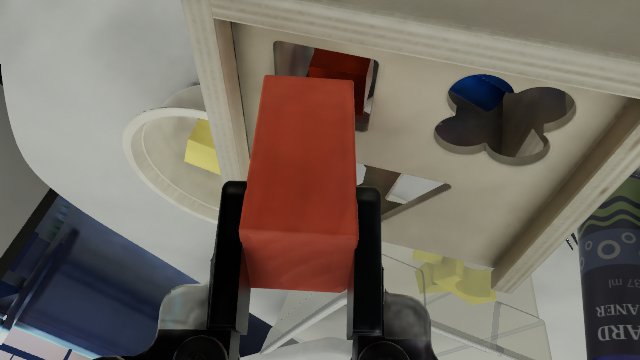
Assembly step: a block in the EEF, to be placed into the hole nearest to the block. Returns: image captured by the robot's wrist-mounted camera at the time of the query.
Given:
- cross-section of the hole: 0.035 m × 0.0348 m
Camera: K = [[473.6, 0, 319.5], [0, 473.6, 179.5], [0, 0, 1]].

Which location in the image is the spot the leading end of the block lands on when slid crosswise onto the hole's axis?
(317, 107)

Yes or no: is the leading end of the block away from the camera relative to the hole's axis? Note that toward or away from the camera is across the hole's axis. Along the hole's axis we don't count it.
Yes

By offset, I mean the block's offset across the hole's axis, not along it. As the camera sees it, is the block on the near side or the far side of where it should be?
the far side

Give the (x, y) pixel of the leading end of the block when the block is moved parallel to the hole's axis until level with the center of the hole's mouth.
(313, 93)

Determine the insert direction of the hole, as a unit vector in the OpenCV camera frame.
[0.24, -0.79, 0.56]

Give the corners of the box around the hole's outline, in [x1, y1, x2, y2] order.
[272, 39, 380, 133]

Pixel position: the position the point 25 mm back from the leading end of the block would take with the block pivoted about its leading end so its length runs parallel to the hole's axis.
(287, 167)

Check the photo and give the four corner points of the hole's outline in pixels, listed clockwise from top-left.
(272, 39), (380, 60), (366, 133), (276, 114)

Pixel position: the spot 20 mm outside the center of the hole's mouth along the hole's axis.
(308, 132)

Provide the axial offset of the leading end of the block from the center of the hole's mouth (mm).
8.4

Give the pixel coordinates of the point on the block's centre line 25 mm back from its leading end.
(303, 164)

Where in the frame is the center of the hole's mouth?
(323, 89)

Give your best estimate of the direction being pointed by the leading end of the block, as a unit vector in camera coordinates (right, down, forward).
[0.03, -0.76, 0.64]

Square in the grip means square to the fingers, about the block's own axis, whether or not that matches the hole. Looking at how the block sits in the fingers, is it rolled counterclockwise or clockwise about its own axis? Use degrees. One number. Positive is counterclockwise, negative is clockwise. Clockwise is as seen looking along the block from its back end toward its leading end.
-1

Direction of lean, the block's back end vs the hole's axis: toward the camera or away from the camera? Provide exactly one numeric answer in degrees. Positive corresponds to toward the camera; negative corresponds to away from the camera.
+8

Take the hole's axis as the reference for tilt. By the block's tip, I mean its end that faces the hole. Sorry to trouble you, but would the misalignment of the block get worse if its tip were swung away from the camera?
Yes

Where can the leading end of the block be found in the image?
(307, 110)

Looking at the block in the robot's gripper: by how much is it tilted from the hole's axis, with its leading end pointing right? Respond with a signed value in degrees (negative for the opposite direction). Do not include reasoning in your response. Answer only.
-11

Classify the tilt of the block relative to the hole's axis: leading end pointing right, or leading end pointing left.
Left
